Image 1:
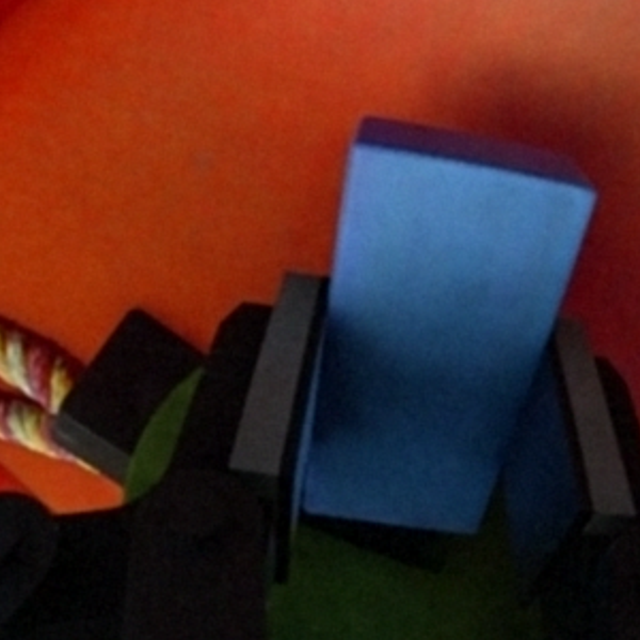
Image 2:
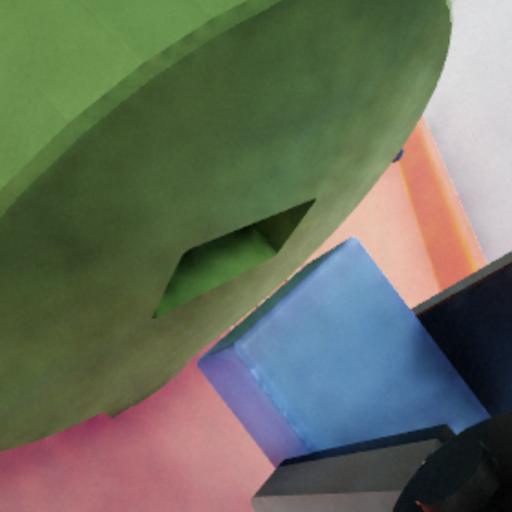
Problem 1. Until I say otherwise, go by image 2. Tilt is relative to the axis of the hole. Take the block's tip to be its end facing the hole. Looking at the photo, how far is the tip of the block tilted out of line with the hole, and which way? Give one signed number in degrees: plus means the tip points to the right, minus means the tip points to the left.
4°

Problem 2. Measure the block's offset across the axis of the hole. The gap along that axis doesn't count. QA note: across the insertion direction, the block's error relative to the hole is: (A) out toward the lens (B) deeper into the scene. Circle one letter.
A

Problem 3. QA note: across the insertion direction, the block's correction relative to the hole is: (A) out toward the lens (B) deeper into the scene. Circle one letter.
B

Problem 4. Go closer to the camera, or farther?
Farther.

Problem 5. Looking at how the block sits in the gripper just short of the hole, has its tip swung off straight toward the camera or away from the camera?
Its tip has swung 15° toward the camera.

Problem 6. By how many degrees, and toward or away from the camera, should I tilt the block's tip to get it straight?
15 degrees, away from the camera.
